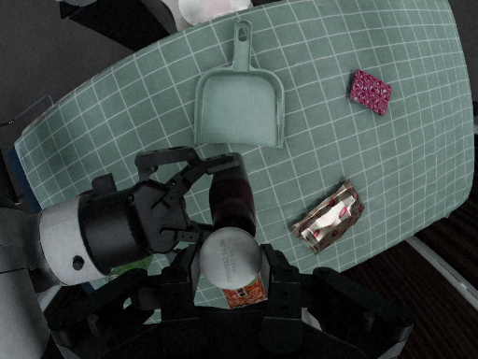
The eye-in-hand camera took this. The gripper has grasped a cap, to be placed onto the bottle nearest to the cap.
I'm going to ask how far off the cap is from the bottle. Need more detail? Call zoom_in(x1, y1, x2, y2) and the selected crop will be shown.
zoom_in(180, 170, 310, 300)
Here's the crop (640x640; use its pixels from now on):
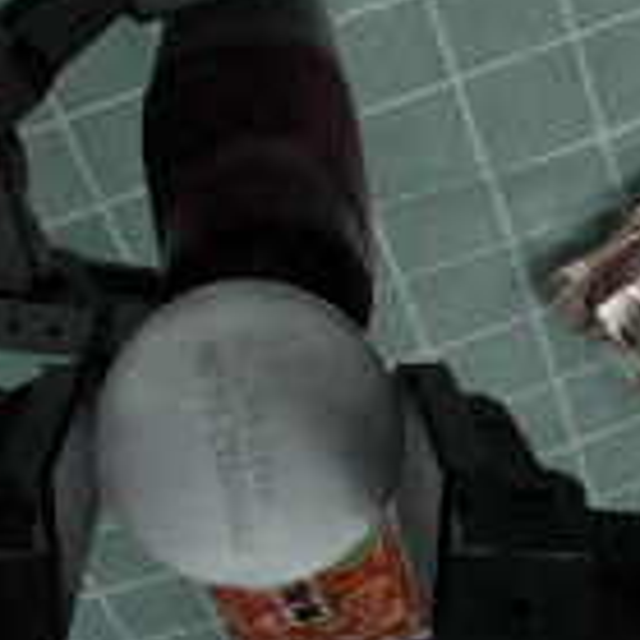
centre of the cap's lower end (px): [248, 422]
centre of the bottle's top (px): [266, 306]
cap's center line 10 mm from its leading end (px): [248, 435]
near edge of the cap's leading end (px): [242, 279]
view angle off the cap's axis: 10°
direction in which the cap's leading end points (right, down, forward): [-0.03, 0.16, 0.99]
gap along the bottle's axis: 27 mm
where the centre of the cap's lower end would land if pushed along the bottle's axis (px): [245, 323]
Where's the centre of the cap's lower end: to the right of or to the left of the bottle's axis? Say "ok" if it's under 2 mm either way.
left
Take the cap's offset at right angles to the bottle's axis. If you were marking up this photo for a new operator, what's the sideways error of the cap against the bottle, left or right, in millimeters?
Left, 3 mm
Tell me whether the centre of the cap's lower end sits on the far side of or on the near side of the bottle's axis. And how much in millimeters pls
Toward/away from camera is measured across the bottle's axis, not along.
3 mm to the far side
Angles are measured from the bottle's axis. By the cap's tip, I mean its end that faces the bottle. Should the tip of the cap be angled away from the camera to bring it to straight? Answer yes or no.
no
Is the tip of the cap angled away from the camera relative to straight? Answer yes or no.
yes
